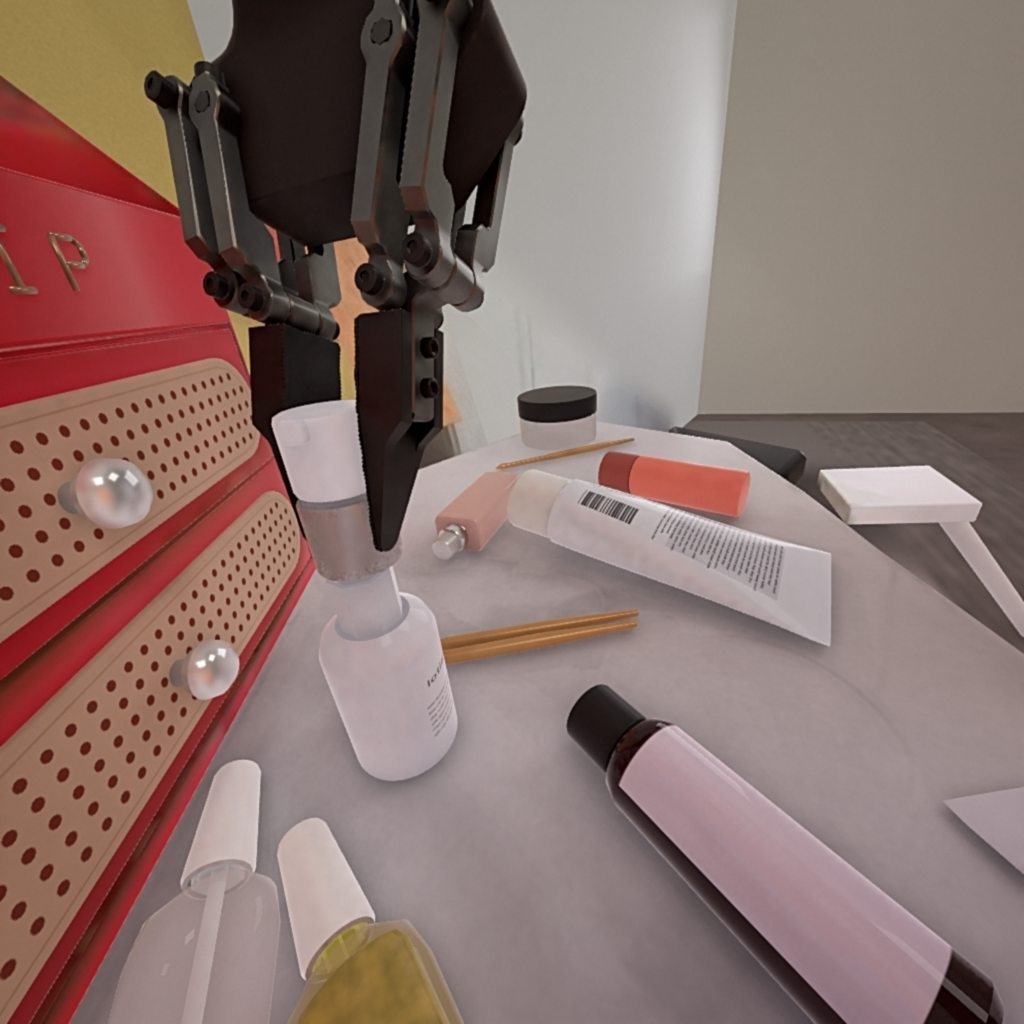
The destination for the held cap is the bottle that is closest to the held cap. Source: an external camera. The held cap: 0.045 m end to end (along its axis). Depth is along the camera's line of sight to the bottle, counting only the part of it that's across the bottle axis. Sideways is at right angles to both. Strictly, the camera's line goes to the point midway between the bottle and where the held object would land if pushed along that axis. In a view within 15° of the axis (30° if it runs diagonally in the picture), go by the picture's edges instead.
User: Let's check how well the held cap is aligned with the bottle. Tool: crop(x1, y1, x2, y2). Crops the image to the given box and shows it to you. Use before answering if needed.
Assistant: crop(250, 440, 530, 720)
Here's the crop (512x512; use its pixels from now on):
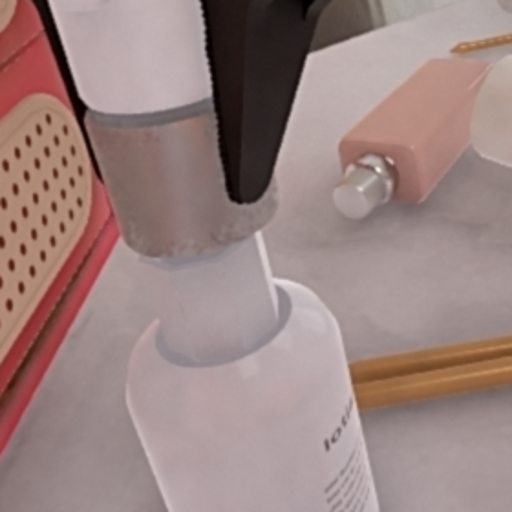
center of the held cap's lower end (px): (205, 218)
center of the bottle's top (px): (198, 235)
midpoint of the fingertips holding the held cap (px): (183, 198)
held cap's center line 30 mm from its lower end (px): (156, 43)
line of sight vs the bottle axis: 60°
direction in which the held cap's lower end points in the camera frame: [0.10, 0.91, 0.41]
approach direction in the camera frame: [0.09, 0.89, 0.45]
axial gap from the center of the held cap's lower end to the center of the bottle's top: 4.9 mm
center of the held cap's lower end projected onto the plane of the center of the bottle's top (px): (212, 243)
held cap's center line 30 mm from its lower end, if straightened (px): (154, 46)
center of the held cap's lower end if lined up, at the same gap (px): (191, 210)

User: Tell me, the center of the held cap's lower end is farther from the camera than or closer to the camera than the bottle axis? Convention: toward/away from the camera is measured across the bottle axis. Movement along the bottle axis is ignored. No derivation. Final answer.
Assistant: closer

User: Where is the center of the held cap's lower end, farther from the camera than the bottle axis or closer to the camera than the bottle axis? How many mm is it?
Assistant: closer, 4.0 mm

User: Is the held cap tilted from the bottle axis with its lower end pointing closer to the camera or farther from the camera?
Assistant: closer

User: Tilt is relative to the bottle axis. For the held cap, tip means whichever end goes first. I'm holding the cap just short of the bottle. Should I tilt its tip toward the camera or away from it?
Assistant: Away from the camera.

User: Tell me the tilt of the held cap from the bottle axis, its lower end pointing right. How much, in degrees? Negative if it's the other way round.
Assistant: -1

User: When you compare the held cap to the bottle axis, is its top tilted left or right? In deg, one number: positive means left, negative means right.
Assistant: -1
